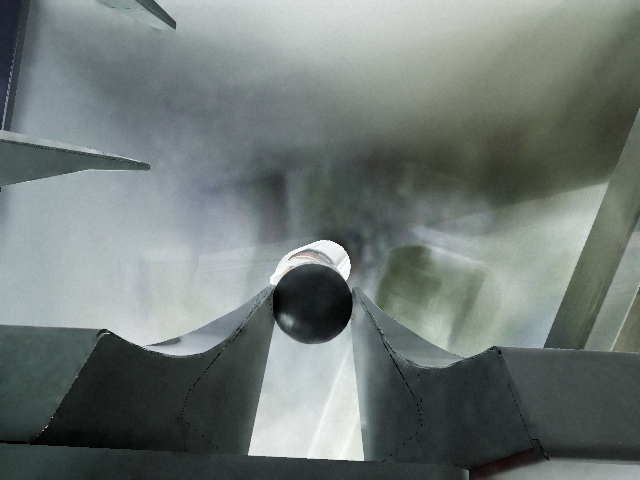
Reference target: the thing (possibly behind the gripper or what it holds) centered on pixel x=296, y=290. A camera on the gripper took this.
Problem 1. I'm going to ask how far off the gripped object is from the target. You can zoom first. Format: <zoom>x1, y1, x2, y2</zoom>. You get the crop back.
<zoom>250, 220, 410, 380</zoom>
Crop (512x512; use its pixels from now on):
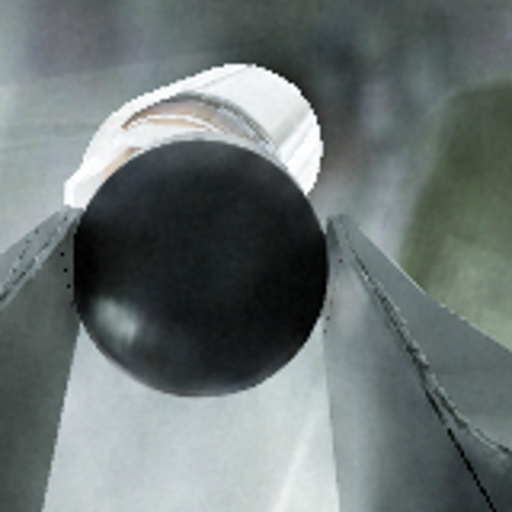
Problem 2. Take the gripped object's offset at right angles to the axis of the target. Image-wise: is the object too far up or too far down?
Too far down
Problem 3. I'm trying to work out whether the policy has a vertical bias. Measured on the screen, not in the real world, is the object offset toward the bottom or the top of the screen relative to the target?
Bottom
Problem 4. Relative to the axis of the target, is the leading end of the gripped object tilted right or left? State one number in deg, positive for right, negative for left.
-10
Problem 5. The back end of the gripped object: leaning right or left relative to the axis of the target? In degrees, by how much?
10 deg right
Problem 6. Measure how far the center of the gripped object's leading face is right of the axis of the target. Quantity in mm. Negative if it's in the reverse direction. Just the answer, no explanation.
+10.4
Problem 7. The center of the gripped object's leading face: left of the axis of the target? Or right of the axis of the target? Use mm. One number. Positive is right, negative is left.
+10.4
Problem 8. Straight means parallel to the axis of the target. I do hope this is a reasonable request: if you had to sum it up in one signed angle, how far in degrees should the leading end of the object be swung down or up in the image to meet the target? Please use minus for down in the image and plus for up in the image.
+5°
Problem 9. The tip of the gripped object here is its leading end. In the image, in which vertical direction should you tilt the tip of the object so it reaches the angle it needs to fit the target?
Up
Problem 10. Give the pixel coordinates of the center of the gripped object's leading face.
(203, 247)
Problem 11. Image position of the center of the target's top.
(148, 224)
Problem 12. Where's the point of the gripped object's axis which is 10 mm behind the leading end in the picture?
(200, 259)
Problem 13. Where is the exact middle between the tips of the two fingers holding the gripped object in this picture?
(203, 200)
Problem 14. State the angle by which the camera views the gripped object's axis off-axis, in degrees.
10
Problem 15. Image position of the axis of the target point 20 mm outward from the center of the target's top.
(113, 256)
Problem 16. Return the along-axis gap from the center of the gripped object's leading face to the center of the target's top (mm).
5.9
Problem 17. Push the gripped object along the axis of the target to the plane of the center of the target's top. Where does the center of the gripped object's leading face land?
(210, 238)
